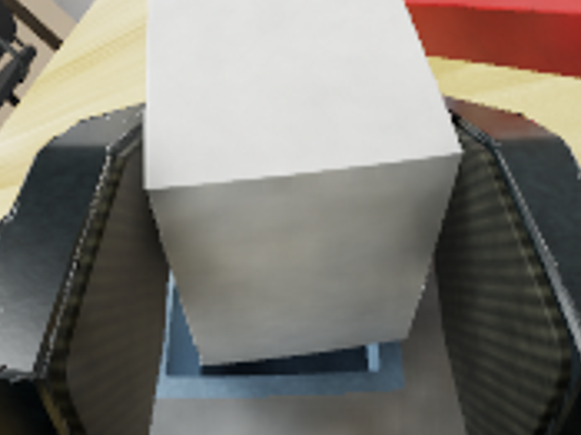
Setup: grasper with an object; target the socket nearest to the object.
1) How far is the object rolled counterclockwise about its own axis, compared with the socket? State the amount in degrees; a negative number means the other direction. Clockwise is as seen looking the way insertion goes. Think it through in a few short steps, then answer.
Across its leading end, its midline runs from [195, 277] to [386, 253]
Matched to the socket, that would run from [195, 267] to [388, 263]
So it's rolled about 7° counterclockwise
Answer: 7
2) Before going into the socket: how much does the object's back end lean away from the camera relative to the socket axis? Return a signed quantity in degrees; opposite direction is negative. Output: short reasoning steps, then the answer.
If it were straight, the object would be seen about 32° from end-on
It's seen about 30° from end-on
Its back end leans 32 - 30 = 2° towards the camera, so its leading end points away from the camera
Answer: -2
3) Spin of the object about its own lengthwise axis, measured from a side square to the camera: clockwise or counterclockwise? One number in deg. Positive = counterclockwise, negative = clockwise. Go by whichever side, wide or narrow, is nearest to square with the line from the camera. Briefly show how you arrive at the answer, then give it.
Across its leading end, its midline runs from [195, 277] to [386, 253]
Square to the camera, that would run from [195, 267] to [388, 263]
So it's rolled about 7° counterclockwise
Answer: 7
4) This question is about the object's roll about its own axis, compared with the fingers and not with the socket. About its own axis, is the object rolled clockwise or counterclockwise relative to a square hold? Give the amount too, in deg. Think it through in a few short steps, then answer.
Across its leading end, its midline runs from [195, 277] to [386, 253]
Square in the fingers, that would run from [195, 267] to [388, 263]
So it's rolled about 7° counterclockwise
Answer: 7° counterclockwise
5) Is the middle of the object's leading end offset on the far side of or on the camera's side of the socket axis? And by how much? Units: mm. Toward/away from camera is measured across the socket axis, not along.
1.3 mm to the far side
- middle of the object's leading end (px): [291, 266]
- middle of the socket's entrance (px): [271, 284]
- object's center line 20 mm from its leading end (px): [289, 194]
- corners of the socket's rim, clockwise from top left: [181, 208], [363, 199], [379, 370], [165, 376]
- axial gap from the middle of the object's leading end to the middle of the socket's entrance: 2.5 mm
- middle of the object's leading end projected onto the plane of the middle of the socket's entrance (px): [292, 274]
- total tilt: 4°
